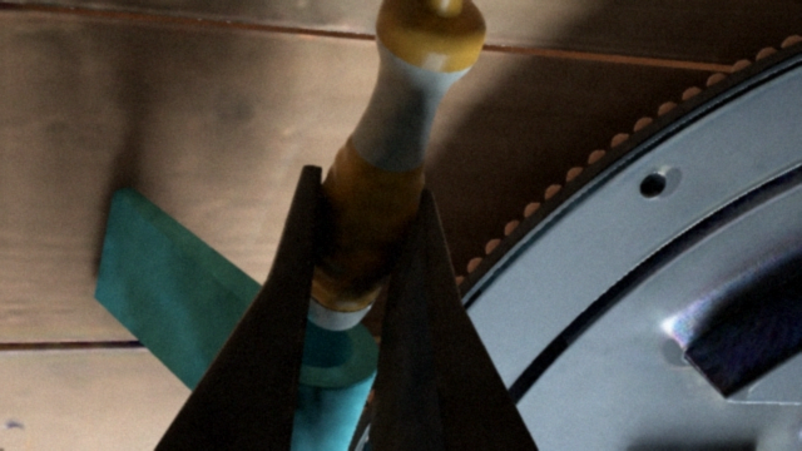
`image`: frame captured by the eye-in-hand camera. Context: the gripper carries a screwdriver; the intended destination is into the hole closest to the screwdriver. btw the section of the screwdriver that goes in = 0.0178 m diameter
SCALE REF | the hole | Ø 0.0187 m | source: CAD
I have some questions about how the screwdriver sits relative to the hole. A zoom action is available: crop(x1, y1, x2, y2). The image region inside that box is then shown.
crop(150, 1, 600, 451)
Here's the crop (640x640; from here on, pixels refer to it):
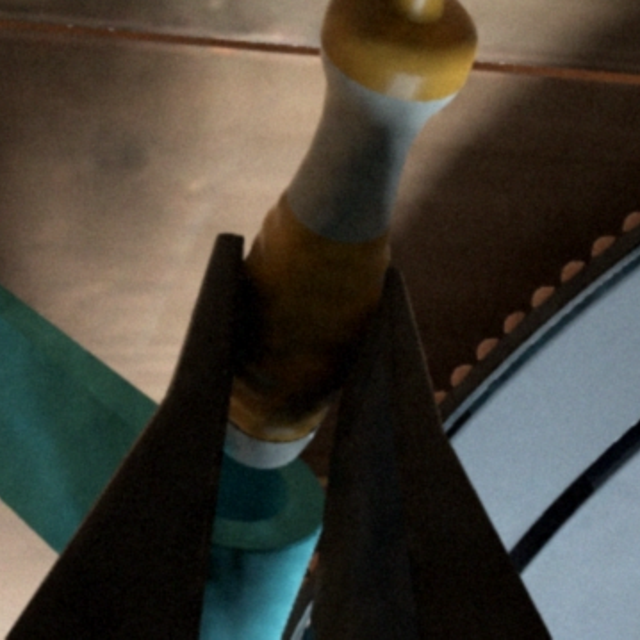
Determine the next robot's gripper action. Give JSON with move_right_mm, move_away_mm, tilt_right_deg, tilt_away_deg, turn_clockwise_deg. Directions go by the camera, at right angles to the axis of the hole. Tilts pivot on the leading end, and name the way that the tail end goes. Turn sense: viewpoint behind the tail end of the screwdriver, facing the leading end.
{"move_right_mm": -1.6, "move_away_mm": 1.2, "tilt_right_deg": -1, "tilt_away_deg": 19, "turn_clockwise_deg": 0}
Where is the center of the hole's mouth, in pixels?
[229, 481]
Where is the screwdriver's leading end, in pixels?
[255, 437]
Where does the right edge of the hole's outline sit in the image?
[289, 500]
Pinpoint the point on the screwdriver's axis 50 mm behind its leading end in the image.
[344, 191]
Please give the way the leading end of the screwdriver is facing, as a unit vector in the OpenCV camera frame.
[-0.27, 0.65, 0.71]
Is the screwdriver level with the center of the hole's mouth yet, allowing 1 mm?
no
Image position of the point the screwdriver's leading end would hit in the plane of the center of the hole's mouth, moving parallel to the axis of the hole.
[238, 489]
